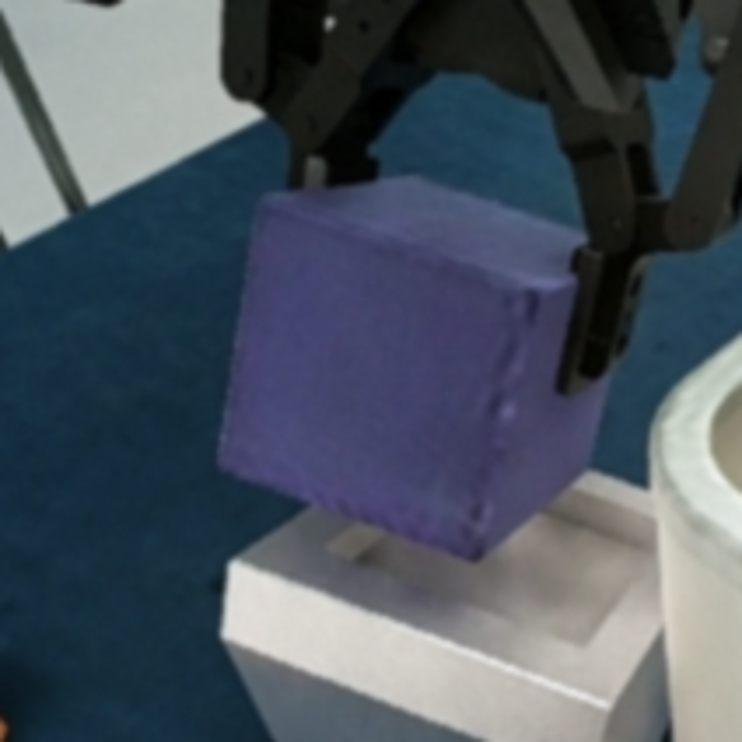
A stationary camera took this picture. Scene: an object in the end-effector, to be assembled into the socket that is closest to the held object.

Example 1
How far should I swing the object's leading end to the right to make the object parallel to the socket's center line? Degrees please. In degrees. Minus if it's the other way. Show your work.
Leading end at [417, 474]
50 mm back along its center line: [453, 299]
If it were straight, that would be at [447, 303]
The difference has a component of 4.1 px to the right
At about 4.12 px/mm, that's 4.1 / 4.12 = 1.0 mm
Its rear end leans asin(1.0 / 50) = 1° that way, so its leading end points to the left
So: 1
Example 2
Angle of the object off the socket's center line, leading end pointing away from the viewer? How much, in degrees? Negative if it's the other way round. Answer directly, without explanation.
-4
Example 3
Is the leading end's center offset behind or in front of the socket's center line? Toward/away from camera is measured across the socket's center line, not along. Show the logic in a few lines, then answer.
Leading end at [417, 474], socket at [514, 535]
Gap along the axis ≈ 11.3 mm
Pushed straight in, it lands at [411, 510]
Its miss has a component of 7.9 px away from the viewer
Scale that way ≈ 1.88 px/mm
Offset = 7.9 / 1.88 = 4.2 mm
So: Behind
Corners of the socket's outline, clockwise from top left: [321, 548], [459, 445], [674, 524], [584, 649]
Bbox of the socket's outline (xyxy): [321, 445, 674, 649]
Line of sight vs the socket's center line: 59 degrees
